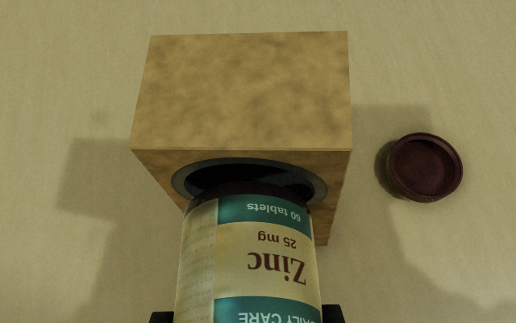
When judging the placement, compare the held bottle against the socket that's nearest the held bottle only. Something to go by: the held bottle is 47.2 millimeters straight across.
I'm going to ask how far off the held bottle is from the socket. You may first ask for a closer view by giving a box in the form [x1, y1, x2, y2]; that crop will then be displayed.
[110, 63, 370, 323]
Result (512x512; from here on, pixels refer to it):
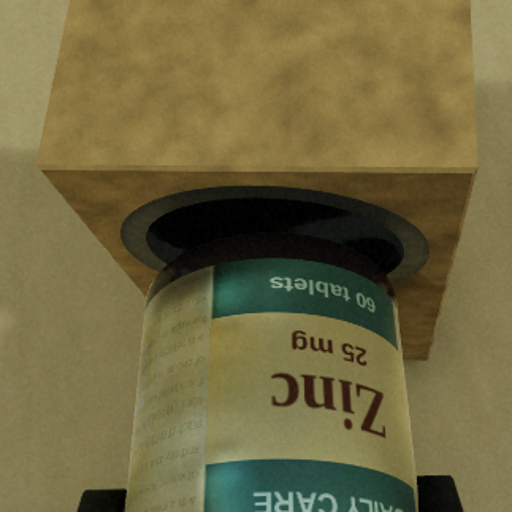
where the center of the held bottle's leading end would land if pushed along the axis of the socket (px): (273, 264)
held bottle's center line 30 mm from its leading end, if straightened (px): (260, 458)
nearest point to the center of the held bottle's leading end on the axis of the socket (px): (272, 282)
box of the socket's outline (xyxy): [145, 197, 404, 291]
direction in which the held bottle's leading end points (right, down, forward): [-0.02, -0.79, 0.61]
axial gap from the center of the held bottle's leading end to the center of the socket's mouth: 6 mm
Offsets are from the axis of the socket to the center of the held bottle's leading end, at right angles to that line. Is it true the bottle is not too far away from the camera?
No
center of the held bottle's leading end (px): (271, 294)
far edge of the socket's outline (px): (272, 291)
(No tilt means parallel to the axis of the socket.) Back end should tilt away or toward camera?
away
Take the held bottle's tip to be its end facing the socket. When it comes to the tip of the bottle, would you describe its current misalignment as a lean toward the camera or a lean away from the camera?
Away
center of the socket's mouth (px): (274, 251)
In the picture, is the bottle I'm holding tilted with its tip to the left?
Yes
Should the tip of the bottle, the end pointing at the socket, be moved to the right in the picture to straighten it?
Yes
